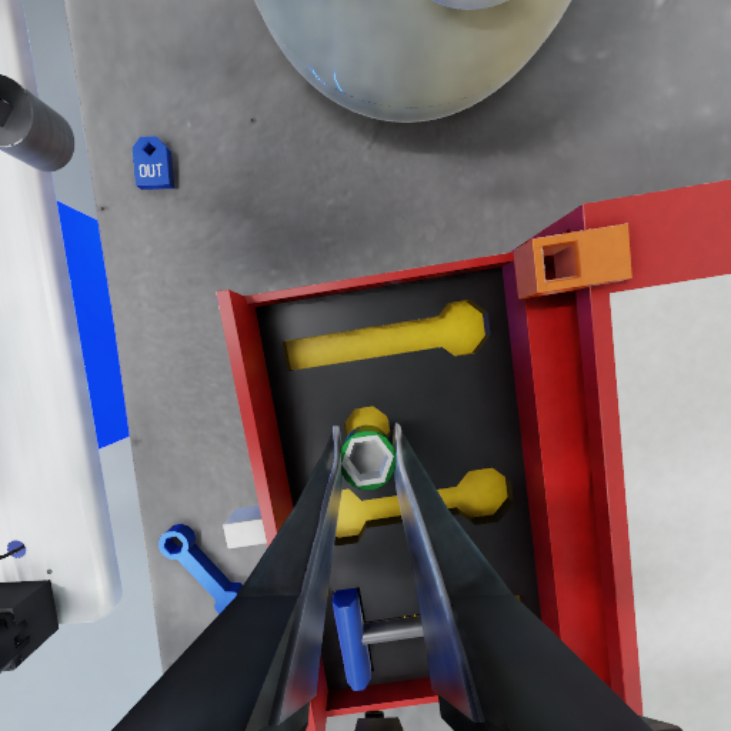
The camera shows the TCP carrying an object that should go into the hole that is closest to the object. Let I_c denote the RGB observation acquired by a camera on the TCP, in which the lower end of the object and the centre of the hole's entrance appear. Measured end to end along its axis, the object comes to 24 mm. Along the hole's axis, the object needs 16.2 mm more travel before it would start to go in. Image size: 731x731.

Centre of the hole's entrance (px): (367, 429)
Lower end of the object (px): (367, 448)
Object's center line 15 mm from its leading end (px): (367, 455)
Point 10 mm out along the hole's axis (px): (367, 436)
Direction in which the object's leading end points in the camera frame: [0.00, 0.14, 0.99]
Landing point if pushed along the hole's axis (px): (367, 435)
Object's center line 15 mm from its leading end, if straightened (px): (367, 463)
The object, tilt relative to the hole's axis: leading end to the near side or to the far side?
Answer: Far side
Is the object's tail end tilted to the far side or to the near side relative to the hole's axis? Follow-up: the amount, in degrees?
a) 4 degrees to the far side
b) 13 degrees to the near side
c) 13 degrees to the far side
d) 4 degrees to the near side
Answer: b
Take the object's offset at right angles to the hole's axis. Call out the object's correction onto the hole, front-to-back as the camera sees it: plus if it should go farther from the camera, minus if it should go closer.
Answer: -3.7 mm
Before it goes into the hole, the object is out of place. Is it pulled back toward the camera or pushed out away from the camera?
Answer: Pushed out
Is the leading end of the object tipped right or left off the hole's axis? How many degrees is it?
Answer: 0 degrees
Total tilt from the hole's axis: 13 degrees
